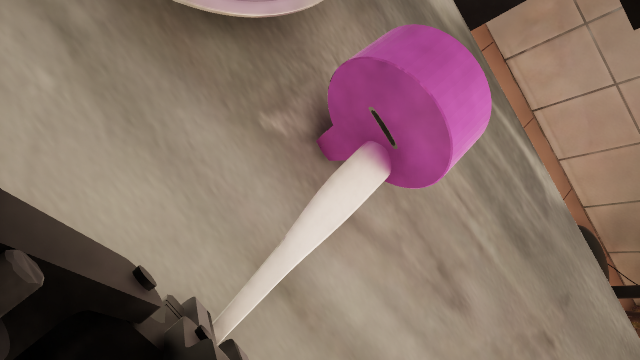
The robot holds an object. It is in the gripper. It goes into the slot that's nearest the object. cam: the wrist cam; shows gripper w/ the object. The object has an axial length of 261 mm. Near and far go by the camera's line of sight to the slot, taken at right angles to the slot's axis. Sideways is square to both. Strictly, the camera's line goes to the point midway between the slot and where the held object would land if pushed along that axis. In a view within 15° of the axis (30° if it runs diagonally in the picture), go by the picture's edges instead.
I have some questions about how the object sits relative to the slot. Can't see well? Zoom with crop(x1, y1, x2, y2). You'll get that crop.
crop(290, 70, 470, 250)
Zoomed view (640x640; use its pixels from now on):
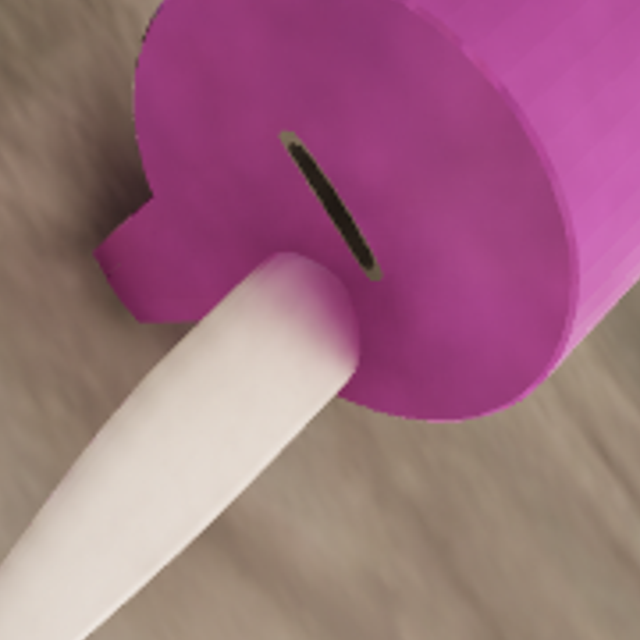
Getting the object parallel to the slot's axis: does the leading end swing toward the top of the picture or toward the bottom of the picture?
down
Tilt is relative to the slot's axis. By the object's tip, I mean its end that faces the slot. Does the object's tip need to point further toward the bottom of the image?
Yes
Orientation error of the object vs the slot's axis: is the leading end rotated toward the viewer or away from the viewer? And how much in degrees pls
away, 1°
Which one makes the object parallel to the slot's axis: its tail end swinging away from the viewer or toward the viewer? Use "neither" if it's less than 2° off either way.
neither
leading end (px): (339, 284)
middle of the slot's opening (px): (334, 206)
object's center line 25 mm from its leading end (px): (213, 421)
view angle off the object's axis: 51°
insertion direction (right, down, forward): [0.66, -0.57, 0.50]
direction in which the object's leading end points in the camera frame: [0.60, -0.61, 0.52]
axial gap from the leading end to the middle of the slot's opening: 7 mm
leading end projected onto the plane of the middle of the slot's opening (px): (376, 251)
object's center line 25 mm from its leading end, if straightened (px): (201, 411)
